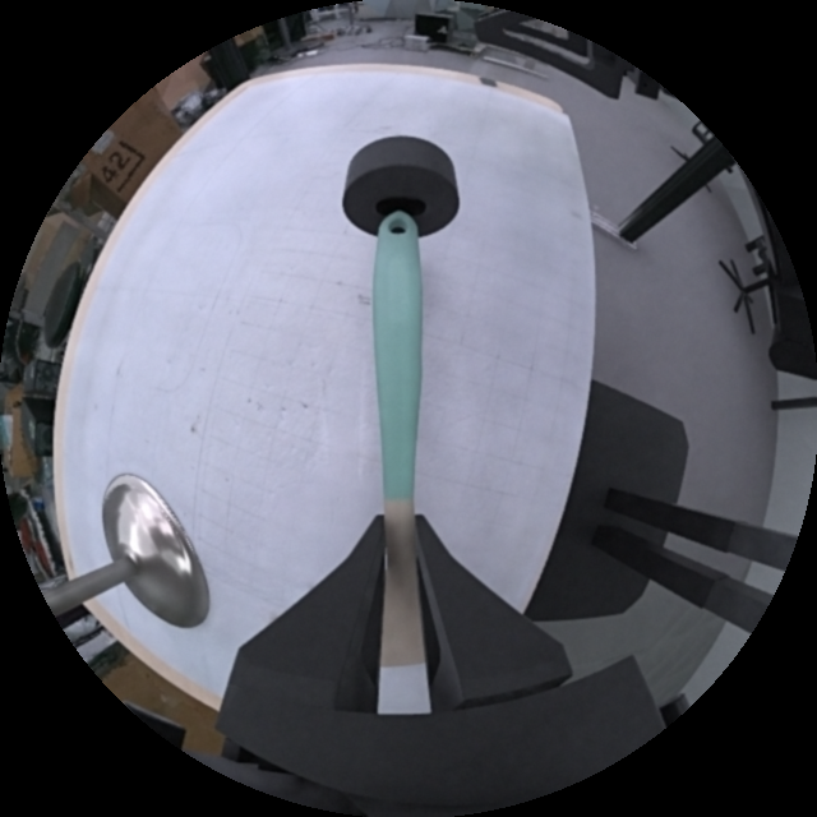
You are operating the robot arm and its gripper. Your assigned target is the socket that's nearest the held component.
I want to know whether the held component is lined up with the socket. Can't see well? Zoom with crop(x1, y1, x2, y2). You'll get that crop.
crop(310, 170, 480, 340)
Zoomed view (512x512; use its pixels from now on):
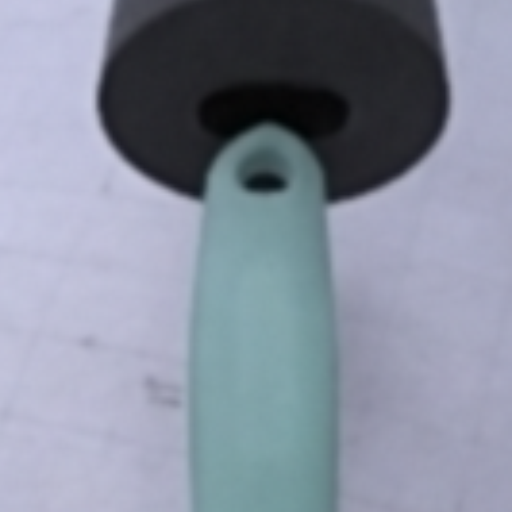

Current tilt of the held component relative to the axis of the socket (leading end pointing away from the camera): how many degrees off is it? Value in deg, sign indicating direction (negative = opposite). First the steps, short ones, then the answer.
If it were straight, the held component would be seen about 48° from end-on
It's seen about 54° from end-on
Its back end leans 54 - 48 = 6° further from the camera, so its leading end points nearer to the camera
Answer: -6
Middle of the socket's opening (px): x=273, y=114
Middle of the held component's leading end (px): x=268, y=136
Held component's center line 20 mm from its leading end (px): x=268, y=262
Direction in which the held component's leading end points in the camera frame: [-0.01, -1.00, -0.06]
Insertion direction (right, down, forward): [-0.01, -1.00, 0.05]
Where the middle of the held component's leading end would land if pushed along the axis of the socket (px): x=268, y=115
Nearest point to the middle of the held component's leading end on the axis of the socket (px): x=273, y=134
